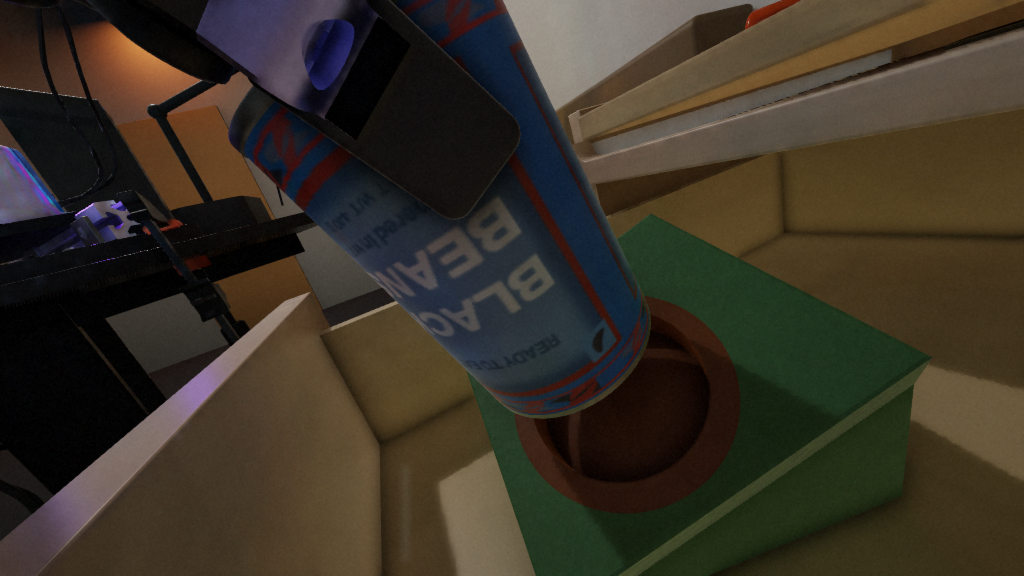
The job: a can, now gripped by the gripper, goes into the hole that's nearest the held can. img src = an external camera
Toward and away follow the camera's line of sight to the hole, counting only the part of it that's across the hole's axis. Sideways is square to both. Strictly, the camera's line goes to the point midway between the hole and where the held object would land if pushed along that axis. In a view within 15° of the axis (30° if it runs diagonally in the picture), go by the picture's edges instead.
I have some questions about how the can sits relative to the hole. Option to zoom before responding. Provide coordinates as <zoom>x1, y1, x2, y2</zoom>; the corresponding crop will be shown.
<zoom>420, 146, 850, 576</zoom>
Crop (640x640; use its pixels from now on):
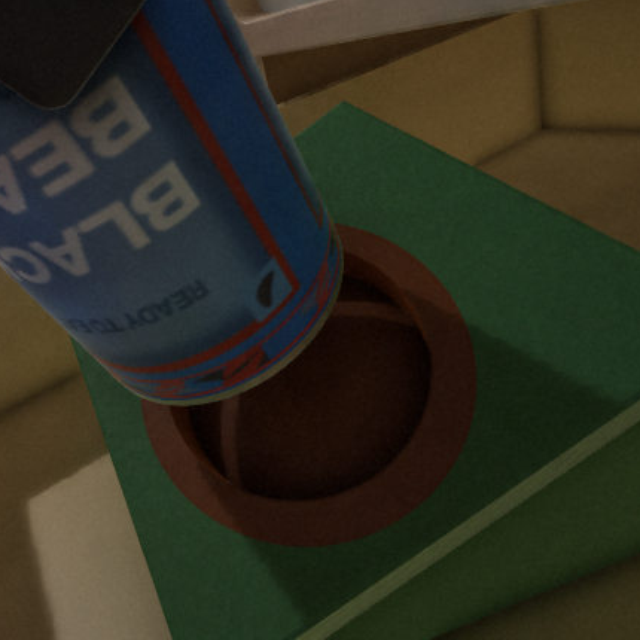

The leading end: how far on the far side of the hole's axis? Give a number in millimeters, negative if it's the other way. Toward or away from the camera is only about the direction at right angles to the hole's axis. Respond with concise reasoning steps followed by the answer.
Leading end at (210, 284), hole at (280, 352)
Gap along the axis ≈ 22.5 mm
Pushed straight in, it lands at (239, 320)
Its miss has a component of 50.3 px to the far side
Scale that way ≈ 3.01 px/mm
Offset = 50.3 / 3.01 = 16.7 mm
Final answer: +16.7

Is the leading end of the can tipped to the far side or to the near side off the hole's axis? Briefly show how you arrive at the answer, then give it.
Leading end at (210, 284)
50 mm back along its center line: (114, 151)
If it were straight, that would be at (120, 170)
The difference has a component of 21.5 px to the far side
At about 2.4 px/mm, that's 21.5 / 2.4 = 9.0 mm
Its back end leans asin(9.0 / 50) = 10° that way, so its leading end points to the near side
Final answer: near side

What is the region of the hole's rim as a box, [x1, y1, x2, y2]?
[165, 244, 431, 500]

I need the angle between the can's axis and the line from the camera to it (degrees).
49

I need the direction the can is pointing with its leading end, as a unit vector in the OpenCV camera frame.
[0.53, 0.70, 0.48]

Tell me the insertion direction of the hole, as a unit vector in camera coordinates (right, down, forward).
[0.49, 0.60, 0.63]

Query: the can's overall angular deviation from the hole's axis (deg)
10
